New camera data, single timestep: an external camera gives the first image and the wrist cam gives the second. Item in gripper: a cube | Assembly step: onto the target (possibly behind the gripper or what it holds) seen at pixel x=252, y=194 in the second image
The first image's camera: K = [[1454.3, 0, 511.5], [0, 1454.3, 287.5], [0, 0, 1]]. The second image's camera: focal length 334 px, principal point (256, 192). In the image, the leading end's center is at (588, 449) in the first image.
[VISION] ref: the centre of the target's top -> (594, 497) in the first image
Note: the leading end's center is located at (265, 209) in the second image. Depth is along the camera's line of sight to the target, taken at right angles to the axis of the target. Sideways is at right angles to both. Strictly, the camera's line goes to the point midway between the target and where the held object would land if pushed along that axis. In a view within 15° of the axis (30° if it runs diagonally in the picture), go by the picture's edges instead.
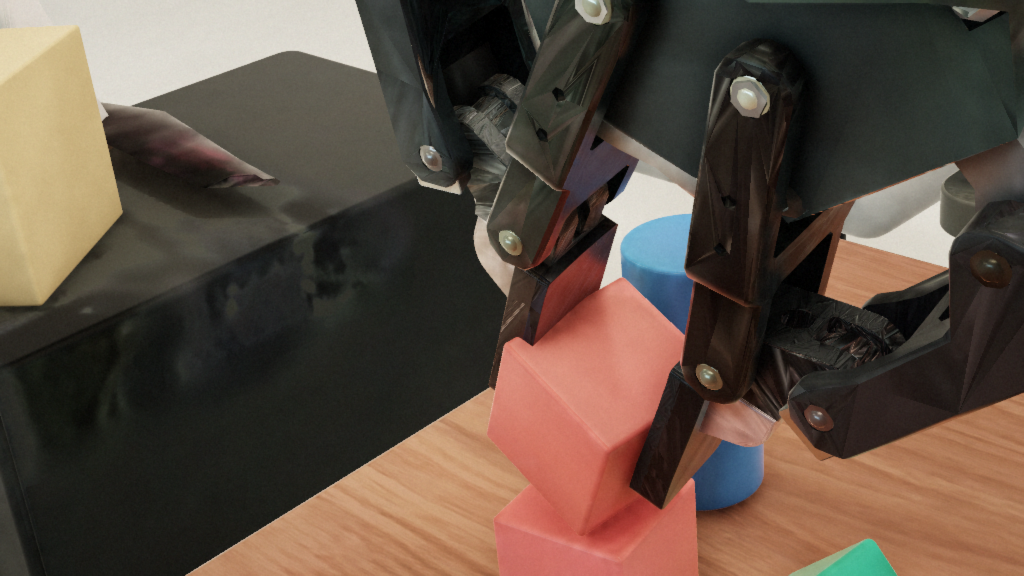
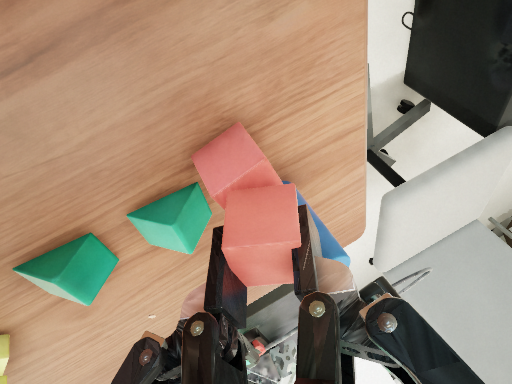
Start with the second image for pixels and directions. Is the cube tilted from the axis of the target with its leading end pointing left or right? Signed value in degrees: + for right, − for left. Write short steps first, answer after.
Leading end at (265, 209)
20 mm back along its center line: (266, 247)
If it were straight, that would be at (287, 243)
The difference has a component of 19.8 px left
At about 2.48 px/mm, that's 19.8 / 2.48 = 8.0 mm
Its rear end leans asin(8.0 / 20) = 24° that way, so its leading end points right
=> +24

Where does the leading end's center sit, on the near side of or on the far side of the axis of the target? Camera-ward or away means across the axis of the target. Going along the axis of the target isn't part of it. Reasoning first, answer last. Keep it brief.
The second image: leading end at (265, 209), target at (252, 194)
The first image: leading end at (588, 449), target at (594, 497)
Let g be the gap along the axis, d the offset away from the second image's camera, and s the offset to the right in the second image
s ≈ 1.5 mm
In the second image it looks 8.6 mm out along the axis: 0.78 g + 0.62 d = 8.6
In the first image it looks -0.4 mm across the axis (right is positive): 0.62 d - 0.78 s = -0.4
Solving: g = 10.0 mm, d = 1.2 mm
=> Far side

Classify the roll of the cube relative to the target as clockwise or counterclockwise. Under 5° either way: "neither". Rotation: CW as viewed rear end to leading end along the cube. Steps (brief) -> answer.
Across its leading end, its midline runs from (234, 212) to (298, 205)
Matched to the target, that would run from (237, 218) to (296, 199)
So it's rolled about 16° clockwise
=> Clockwise

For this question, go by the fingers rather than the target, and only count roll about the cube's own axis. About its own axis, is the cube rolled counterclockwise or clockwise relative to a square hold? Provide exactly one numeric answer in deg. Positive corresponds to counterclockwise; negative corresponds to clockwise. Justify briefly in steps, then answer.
Across its leading end, its midline runs from (234, 212) to (298, 205)
Square in the fingers, that would run from (236, 216) to (297, 201)
So it's rolled about 12° clockwise
=> -12
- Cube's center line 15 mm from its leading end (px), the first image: (602, 403)
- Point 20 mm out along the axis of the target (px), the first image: (587, 411)
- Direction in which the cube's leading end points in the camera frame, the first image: [-0.13, 0.65, 0.75]
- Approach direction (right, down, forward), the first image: [0.09, 0.89, 0.46]
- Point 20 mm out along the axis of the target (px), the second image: (272, 226)
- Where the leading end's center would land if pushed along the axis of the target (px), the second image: (256, 194)
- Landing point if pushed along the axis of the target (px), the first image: (592, 491)

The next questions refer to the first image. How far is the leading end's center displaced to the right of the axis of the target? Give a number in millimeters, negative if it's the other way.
-0.4
